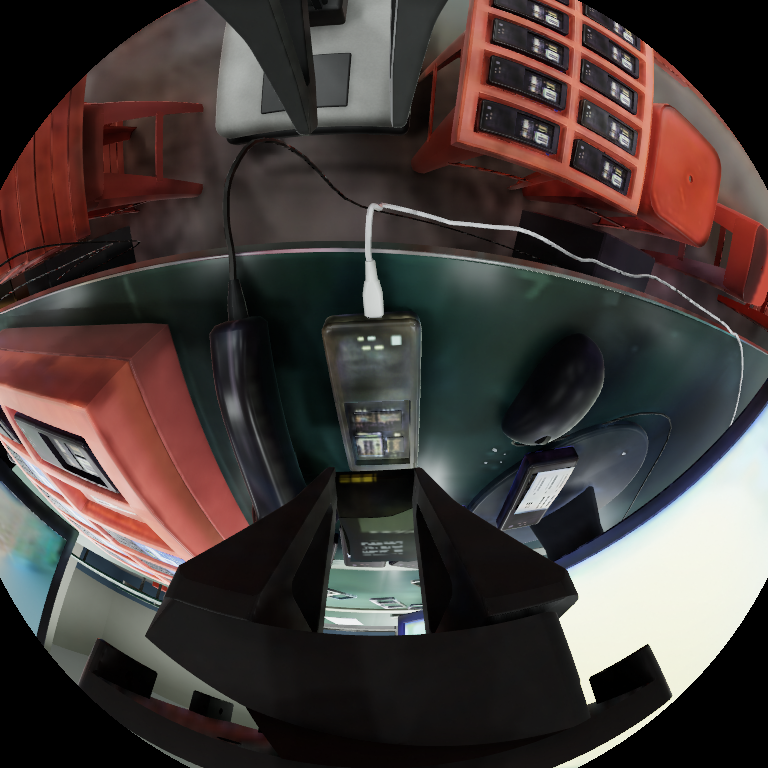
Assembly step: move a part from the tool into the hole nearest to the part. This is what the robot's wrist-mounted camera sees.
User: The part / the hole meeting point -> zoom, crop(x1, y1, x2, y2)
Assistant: crop(270, 300, 590, 620)
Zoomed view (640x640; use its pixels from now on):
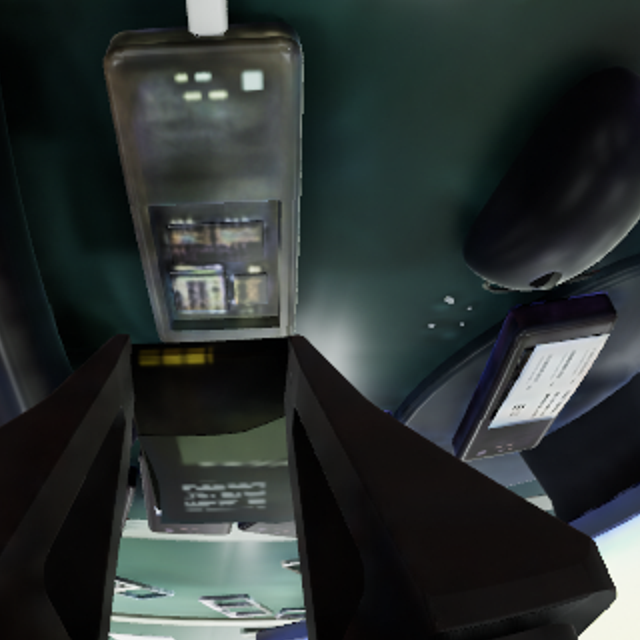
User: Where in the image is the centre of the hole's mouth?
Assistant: (220, 273)
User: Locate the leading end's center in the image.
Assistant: (216, 427)
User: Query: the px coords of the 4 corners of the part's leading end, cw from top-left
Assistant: (122, 341), (292, 333), (291, 490), (157, 495)
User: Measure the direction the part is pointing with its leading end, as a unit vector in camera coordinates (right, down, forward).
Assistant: [-0.01, -0.38, 0.92]
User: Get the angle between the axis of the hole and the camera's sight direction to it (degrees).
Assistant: 47
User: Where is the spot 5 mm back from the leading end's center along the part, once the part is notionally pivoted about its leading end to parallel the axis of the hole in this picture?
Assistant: (216, 446)
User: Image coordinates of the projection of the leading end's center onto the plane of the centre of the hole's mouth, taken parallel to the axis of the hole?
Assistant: (217, 250)
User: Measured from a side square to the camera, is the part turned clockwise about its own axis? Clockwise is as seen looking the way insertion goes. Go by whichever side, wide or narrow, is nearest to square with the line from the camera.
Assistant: no
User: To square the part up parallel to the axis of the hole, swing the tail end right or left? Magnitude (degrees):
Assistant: 0°
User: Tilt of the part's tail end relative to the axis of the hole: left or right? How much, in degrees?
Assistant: 0°
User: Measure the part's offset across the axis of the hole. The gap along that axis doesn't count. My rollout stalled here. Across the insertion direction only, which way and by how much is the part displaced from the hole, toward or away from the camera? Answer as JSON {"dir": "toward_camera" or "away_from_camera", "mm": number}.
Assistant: {"dir": "toward_camera", "mm": 10}
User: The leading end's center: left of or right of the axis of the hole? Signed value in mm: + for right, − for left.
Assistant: -1
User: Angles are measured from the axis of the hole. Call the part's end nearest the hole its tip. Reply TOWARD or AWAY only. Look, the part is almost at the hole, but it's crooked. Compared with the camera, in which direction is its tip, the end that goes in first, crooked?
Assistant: AWAY
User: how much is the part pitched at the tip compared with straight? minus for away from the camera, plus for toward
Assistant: -14°
